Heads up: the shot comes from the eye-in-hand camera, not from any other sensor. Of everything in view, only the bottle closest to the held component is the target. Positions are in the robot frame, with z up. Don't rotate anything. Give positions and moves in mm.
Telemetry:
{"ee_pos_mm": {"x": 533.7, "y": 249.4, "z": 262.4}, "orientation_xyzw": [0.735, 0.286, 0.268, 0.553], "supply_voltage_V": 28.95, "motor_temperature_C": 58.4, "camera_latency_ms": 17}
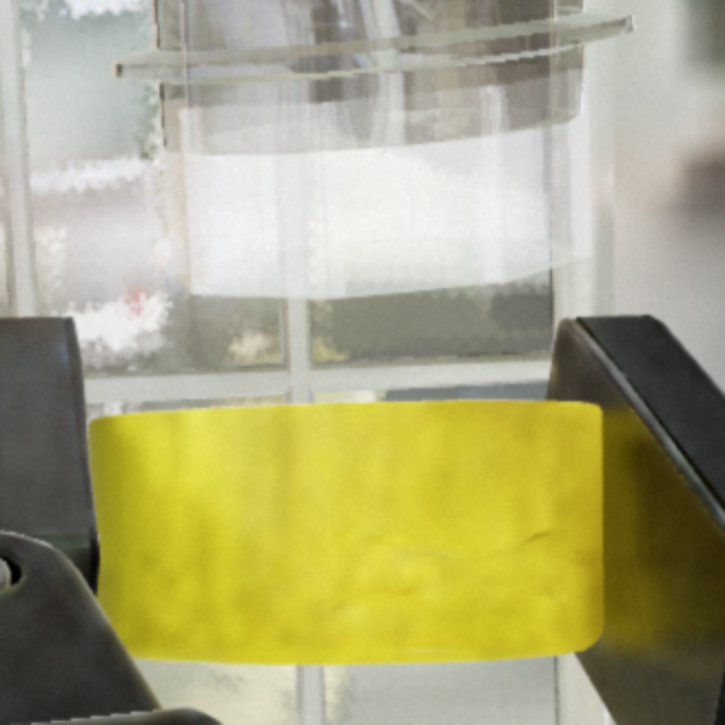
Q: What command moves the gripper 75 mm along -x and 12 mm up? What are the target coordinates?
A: {"x": 458.7, "y": 249.4, "z": 274.4}
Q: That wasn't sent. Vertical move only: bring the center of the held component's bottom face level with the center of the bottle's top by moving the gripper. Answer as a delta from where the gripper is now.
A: {"x": 0.0, "y": 0.0, "z": -8.9}
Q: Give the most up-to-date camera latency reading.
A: 17 ms
